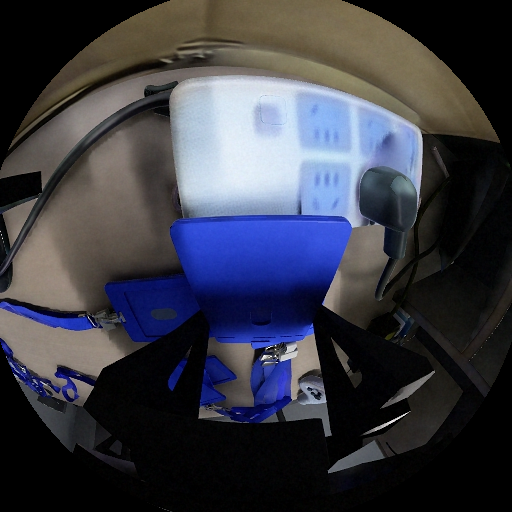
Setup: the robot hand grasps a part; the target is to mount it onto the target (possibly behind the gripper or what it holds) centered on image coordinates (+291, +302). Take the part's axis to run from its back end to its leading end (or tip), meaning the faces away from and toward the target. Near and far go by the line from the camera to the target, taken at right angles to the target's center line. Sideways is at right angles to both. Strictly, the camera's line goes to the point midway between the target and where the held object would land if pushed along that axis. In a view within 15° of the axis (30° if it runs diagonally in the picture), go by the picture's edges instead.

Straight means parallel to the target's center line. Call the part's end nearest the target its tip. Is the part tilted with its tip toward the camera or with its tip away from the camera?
It's tilted 9° with its tip toward the camera.
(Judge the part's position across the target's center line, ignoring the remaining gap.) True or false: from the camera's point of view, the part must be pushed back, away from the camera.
True
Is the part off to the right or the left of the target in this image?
The left
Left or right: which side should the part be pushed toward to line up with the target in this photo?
right
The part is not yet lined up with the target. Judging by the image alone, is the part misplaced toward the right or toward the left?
Toward the left
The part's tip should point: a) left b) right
a
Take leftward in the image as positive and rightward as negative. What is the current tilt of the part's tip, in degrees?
-18°
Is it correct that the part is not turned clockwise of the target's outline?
Yes
